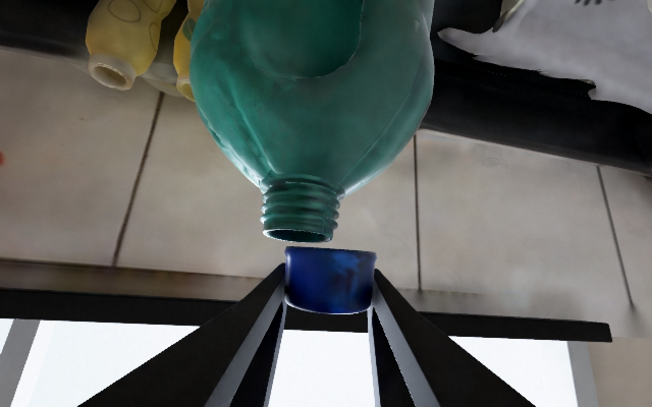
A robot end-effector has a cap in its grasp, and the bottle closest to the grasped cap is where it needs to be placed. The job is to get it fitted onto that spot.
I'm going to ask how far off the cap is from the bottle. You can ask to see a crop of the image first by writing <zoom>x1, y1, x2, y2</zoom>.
<zoom>180, 157, 430, 407</zoom>
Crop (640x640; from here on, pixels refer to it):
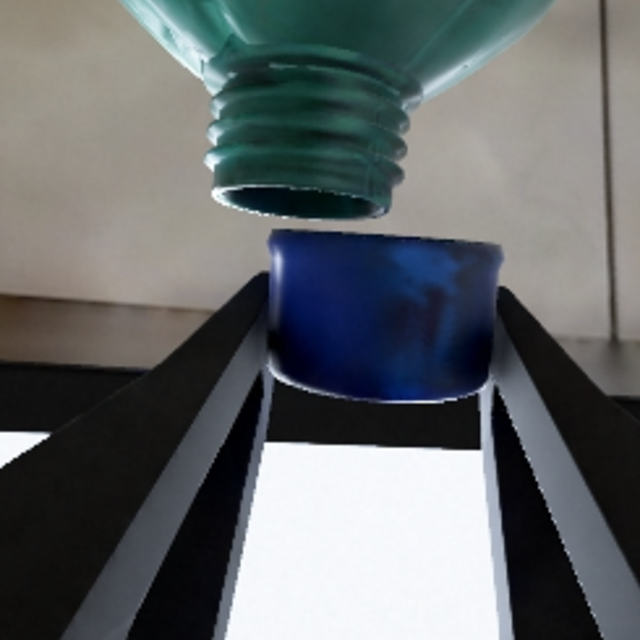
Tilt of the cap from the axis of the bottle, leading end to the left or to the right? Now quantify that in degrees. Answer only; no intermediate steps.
1° left
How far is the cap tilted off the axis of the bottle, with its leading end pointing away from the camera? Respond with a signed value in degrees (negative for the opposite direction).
-9
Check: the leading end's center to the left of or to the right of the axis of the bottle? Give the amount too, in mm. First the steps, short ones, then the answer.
Leading end at (386, 236), bottle at (301, 205)
Gap along the axis ≈ 3.9 mm
Pushed straight on, it lands at (387, 210)
Its miss has a component of 86.2 px to the right
Scale that way ≈ 6.61 px/mm
Offset = 86.2 / 6.61 = 13.0 mm
Answer: 13.0 mm right
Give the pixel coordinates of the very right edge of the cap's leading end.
(501, 243)
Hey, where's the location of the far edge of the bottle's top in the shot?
(305, 219)
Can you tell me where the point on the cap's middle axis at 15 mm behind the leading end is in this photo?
(379, 339)
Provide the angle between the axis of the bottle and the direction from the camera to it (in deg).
80
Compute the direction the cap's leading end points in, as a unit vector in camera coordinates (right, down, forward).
[0.07, -0.99, 0.14]
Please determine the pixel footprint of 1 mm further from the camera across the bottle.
1.2
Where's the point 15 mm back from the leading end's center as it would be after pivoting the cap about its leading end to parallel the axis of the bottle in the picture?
(379, 341)
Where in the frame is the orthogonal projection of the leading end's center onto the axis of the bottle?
(299, 230)
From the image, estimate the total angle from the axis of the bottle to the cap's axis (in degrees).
9
